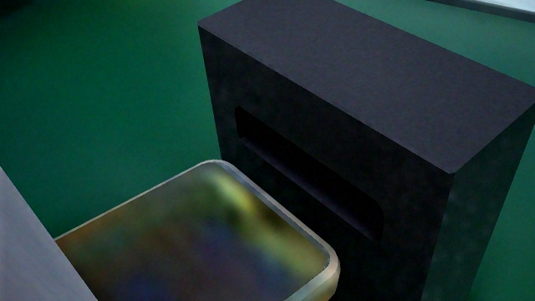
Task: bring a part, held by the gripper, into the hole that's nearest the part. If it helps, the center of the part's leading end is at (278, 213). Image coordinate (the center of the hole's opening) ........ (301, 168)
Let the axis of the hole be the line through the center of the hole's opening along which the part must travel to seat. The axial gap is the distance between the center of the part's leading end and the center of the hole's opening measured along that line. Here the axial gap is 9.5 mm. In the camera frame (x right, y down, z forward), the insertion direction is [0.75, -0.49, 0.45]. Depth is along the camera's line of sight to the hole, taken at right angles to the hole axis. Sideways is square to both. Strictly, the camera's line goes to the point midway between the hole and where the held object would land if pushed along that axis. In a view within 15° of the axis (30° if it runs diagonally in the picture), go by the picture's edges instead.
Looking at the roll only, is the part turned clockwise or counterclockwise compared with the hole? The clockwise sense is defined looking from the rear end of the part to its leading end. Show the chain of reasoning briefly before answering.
Across its leading end, its midline runs from (226, 168) to (342, 266)
Matched to the hole, that would run from (226, 170) to (342, 265)
So it's rolled about 2° clockwise
Final answer: clockwise

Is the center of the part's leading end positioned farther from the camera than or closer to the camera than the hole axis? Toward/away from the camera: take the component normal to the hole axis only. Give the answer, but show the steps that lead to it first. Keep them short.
Leading end at (278, 213), hole at (301, 168)
Gap along the axis ≈ 9.5 mm
Pushed straight in, it lands at (302, 195)
Its miss has a component of 14.8 px farther from the camera
Scale that way ≈ 1.59 px/mm
Offset = 14.8 / 1.59 = 9.3 mm
Final answer: farther

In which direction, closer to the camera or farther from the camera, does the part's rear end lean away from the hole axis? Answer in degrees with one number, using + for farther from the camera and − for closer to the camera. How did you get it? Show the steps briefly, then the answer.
If it were straight, the part would be seen about 66° from end-on
It's seen about 61° from end-on
Its rear end leans 66 - 61 = 5° closer to the camera, so its leading end points farther from the camera
Final answer: -5

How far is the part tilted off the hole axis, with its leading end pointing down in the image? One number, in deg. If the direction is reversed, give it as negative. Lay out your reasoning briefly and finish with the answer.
Leading end at (278, 213)
30 mm back along its center line: (194, 267)
If it were straight, that would be at (195, 275)
The difference has a component of 6.6 px up in the image
At about 3.83 px/mm, that's 6.6 / 3.83 = 1.7 mm
Its rear end leans asin(1.7 / 30) = 3° that way, so its leading end points down in the image
Final answer: 3

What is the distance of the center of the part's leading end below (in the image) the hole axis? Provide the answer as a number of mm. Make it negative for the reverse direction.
6.6

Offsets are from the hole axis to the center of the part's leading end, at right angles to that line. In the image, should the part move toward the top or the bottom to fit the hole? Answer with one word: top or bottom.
top
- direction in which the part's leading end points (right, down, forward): [0.75, -0.41, 0.52]
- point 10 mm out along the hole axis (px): (274, 187)
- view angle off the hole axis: 62 deg
